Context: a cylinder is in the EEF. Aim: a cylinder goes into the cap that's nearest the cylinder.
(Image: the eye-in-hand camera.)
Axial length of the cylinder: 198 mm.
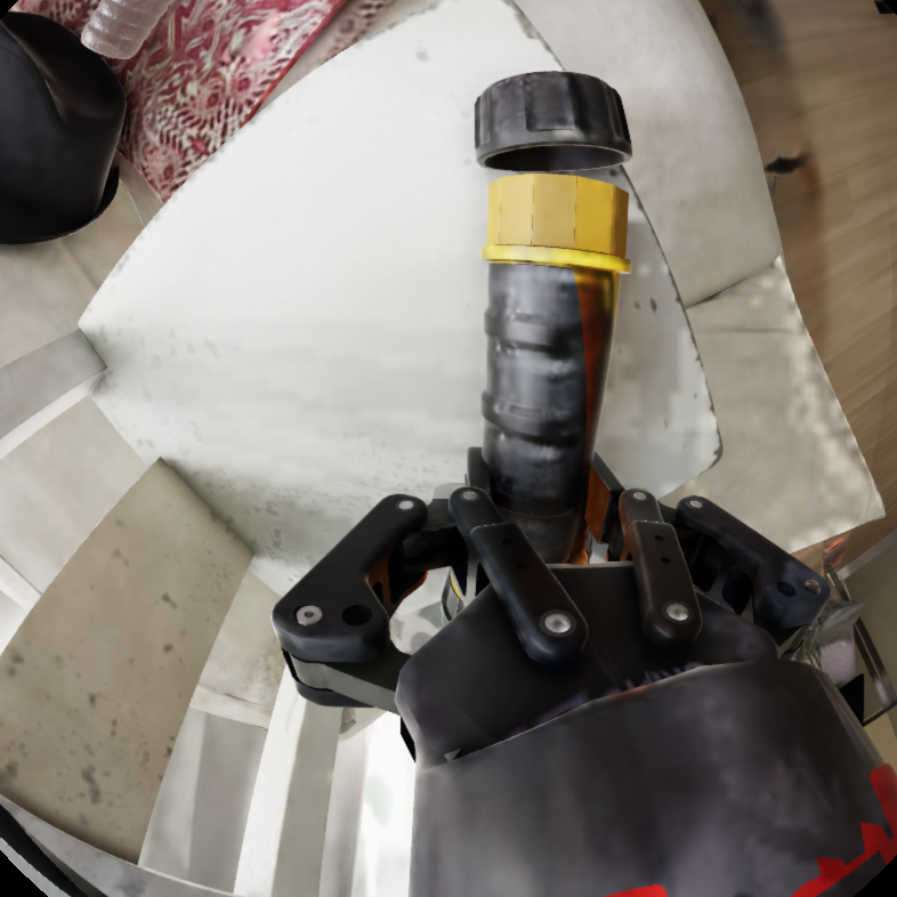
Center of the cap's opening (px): (554, 159)
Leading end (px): (559, 189)
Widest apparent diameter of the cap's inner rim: 141 px
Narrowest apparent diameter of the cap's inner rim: 25 px
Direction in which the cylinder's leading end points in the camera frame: [0.03, -0.92, -0.38]
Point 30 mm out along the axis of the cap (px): (561, 245)
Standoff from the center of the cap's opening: 11 mm
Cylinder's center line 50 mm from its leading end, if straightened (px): (566, 333)
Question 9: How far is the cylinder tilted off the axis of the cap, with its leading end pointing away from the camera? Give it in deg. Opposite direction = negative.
5
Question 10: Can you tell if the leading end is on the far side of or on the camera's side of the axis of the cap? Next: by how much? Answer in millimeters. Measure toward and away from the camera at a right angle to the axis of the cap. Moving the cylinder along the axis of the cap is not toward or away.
Camera's side, 2 mm
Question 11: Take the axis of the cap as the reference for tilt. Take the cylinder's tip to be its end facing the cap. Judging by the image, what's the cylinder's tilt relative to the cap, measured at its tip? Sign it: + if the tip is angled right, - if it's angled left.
6°
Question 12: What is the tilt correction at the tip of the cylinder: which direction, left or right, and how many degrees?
Left, 6°
